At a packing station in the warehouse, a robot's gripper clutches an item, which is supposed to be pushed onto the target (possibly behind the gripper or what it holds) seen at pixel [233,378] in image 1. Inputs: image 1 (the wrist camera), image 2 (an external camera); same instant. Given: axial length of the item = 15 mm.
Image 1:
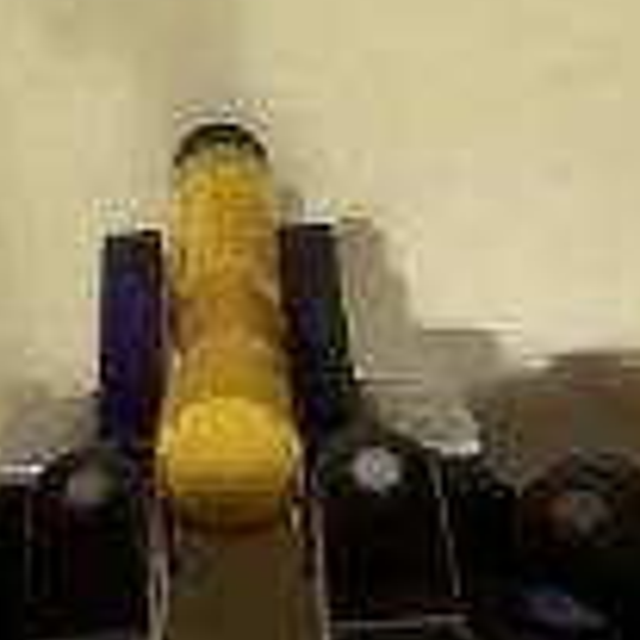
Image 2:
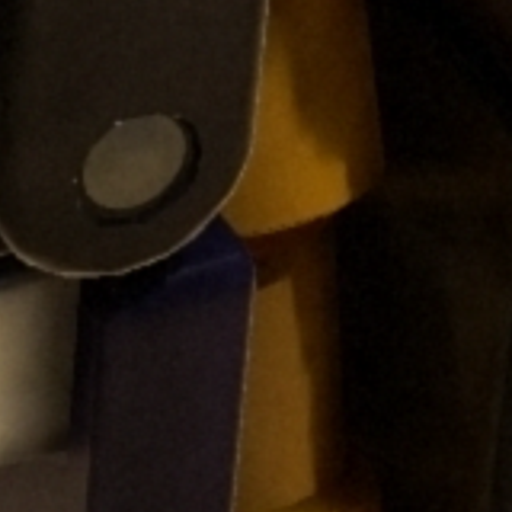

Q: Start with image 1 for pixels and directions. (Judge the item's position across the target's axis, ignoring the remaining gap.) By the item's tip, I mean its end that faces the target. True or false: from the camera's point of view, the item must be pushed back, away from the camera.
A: False
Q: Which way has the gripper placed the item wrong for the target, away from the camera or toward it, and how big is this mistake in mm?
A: Away from the camera, 3 mm.
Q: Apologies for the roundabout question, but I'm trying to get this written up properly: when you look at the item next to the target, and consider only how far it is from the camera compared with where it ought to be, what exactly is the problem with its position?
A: It's too far from the camera
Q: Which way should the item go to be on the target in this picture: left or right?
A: right
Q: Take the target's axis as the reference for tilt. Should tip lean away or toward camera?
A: toward
